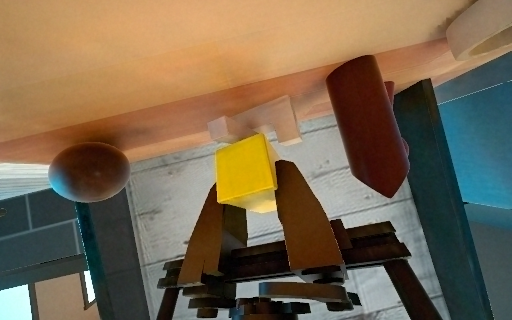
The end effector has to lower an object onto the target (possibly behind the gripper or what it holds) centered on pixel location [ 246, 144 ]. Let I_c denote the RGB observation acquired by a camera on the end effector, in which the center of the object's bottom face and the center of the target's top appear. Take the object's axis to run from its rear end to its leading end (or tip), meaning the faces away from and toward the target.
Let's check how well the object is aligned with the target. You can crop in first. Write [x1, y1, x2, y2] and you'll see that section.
[180, 70, 320, 210]
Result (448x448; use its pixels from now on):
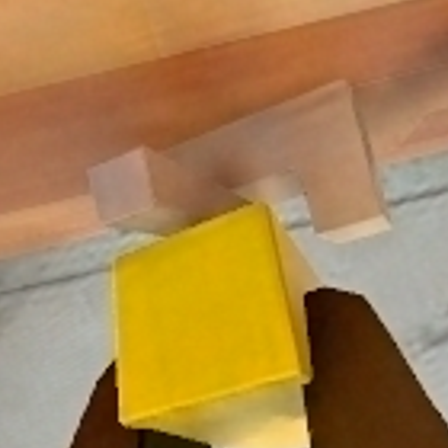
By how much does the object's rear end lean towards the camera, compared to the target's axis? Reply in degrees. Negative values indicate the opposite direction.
23
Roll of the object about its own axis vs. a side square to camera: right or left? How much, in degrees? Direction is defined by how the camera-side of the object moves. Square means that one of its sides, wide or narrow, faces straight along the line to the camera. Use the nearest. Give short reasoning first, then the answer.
Across its leading end, its midline runs from [189, 312] to [315, 270]
Square to the camera, that would run from [182, 304] to [318, 279]
So it's rolled about 18° left
Final answer: 18 degrees left
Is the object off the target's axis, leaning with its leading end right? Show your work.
Leading end at [250, 292]
20 mm back along its center line: [266, 381]
If it were straight, that would be at [272, 383]
The difference has a component of 6.5 px left
At about 4.89 px/mm, that's 6.5 / 4.89 = 1.3 mm
Its rear end leans asin(1.3 / 20) = 4° that way, so its leading end points right
Final answer: Yes
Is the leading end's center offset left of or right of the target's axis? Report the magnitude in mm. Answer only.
5.4 mm right
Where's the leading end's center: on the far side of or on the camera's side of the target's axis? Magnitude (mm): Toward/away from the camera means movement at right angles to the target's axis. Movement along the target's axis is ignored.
Unclear from this view: probably between 12.0 mm to the camera's side and 4.0 mm to the far side. I'd look again from closer, or from another side.
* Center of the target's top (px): [211, 237]
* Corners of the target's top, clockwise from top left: [97, 228], [159, 207], [275, 243], [239, 253]
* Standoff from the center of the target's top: 13.5 mm
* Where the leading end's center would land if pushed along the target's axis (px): [235, 231]
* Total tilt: 23 degrees
